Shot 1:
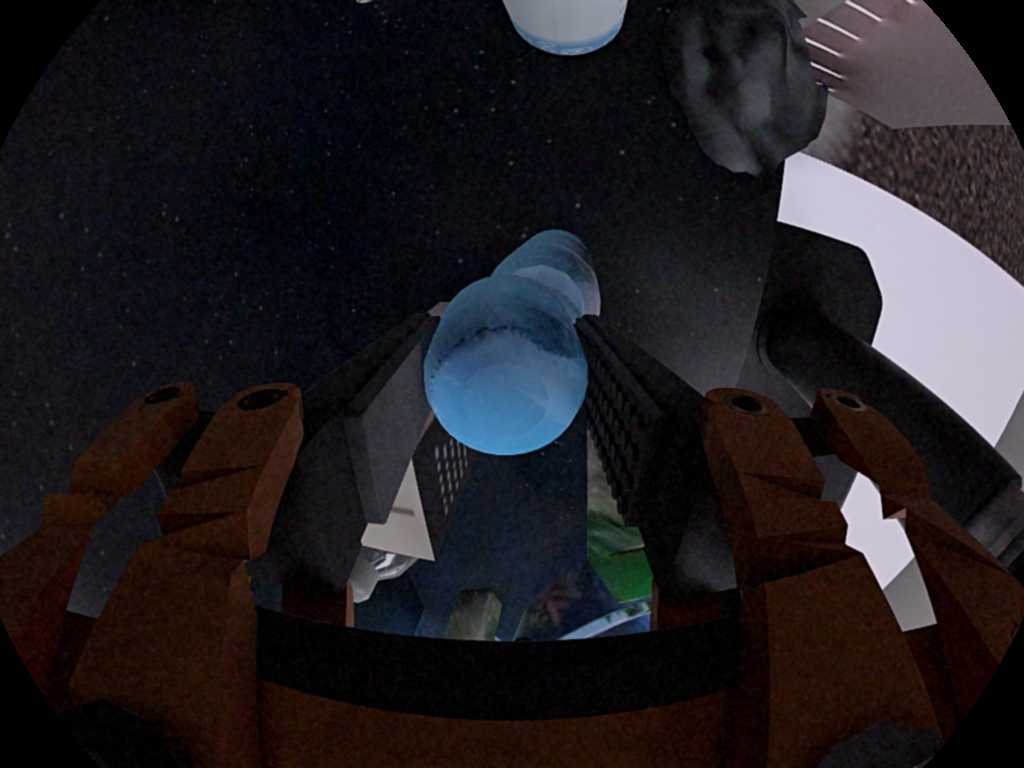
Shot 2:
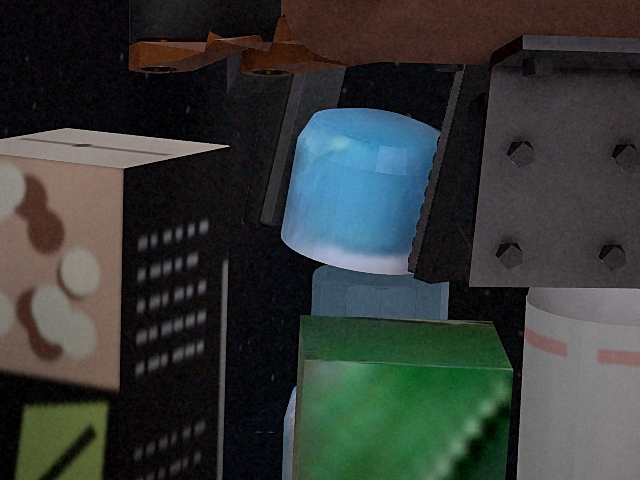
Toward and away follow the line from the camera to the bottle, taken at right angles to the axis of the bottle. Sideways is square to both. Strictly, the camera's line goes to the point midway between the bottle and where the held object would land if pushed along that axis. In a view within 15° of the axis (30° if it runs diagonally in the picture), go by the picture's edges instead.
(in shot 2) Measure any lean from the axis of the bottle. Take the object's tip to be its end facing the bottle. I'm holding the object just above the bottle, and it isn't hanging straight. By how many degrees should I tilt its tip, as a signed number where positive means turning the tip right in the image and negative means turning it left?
8°
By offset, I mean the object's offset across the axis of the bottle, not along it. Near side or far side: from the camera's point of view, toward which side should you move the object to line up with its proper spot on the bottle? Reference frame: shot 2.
Near side
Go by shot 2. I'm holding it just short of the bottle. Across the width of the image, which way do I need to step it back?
To the right.
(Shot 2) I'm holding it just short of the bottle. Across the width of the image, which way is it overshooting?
To the left.
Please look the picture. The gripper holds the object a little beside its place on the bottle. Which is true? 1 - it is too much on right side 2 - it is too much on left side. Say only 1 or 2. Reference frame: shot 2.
2
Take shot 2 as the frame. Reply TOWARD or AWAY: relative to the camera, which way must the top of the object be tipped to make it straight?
AWAY
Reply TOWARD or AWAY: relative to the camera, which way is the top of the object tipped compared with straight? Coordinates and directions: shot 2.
TOWARD
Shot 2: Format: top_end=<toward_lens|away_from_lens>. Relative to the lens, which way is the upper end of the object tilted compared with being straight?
top_end=toward_lens
